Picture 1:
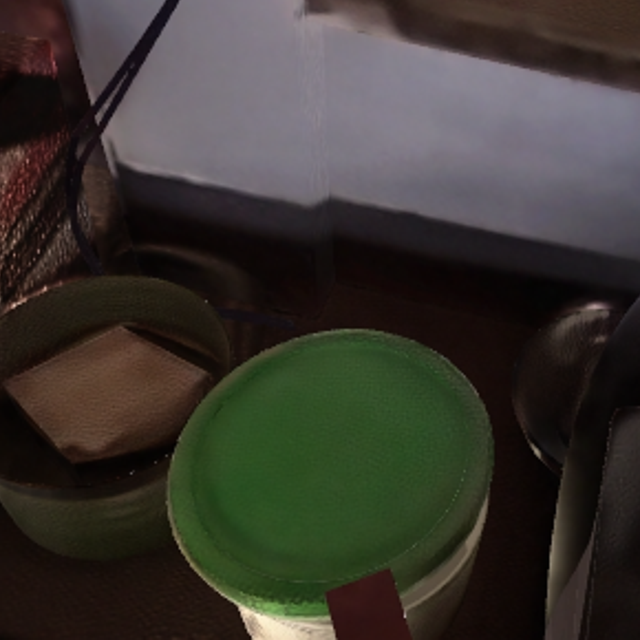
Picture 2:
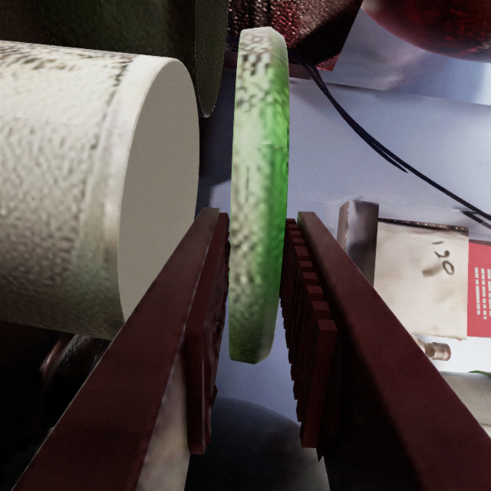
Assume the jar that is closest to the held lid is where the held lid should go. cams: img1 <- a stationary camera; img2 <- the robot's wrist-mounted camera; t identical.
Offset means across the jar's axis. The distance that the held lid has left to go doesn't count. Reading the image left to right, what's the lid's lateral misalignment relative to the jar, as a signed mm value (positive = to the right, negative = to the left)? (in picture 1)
-5.9 mm
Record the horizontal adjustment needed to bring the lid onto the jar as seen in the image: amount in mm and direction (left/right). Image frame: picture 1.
5.9 mm right
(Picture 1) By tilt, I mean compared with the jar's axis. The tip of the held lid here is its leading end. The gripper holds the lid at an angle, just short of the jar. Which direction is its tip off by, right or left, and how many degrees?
Right, 6 degrees
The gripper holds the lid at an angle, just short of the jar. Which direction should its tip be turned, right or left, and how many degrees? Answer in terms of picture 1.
Left, 6 degrees
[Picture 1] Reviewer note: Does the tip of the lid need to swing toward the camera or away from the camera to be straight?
The tip needs to swing 2° away from the camera.
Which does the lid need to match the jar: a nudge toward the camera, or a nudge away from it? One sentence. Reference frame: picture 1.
It needs a nudge away from the camera.
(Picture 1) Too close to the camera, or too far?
Too close.
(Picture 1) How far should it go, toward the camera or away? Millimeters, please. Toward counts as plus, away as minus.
-4.4 mm
